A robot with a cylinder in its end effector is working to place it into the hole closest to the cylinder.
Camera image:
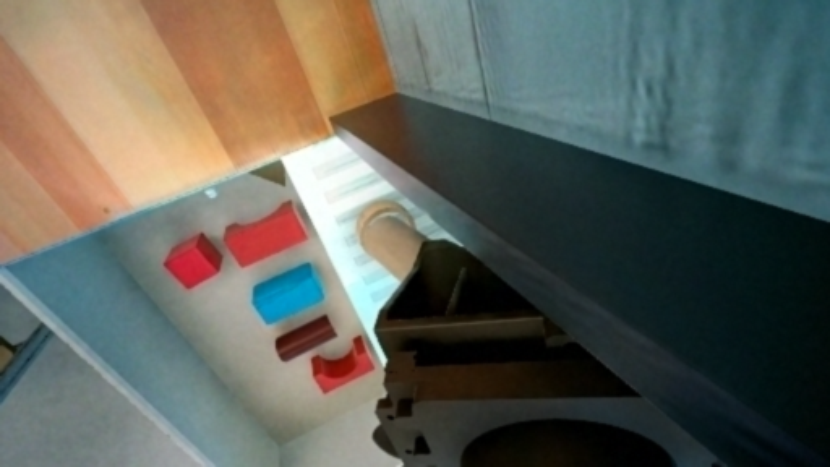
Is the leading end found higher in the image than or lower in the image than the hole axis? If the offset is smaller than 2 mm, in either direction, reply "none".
Higher

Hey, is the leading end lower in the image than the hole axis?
No

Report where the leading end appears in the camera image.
(385, 237)

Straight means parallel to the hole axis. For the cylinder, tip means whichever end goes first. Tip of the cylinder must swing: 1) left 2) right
2

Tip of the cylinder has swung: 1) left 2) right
1

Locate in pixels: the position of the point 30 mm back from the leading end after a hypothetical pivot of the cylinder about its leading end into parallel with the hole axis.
(399, 259)

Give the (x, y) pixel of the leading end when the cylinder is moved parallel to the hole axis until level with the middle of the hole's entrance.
(378, 225)

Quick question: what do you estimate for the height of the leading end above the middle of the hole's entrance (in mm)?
20 mm

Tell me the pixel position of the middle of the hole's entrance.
(388, 234)

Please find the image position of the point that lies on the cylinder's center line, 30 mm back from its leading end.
(409, 256)

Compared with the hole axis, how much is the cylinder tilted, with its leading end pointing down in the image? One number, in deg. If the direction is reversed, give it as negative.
1.7

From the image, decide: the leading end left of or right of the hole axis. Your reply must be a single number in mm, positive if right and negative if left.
-7

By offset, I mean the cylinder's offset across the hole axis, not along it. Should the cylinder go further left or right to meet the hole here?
right

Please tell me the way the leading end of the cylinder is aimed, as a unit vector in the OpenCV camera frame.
[-0.52, -0.34, 0.78]
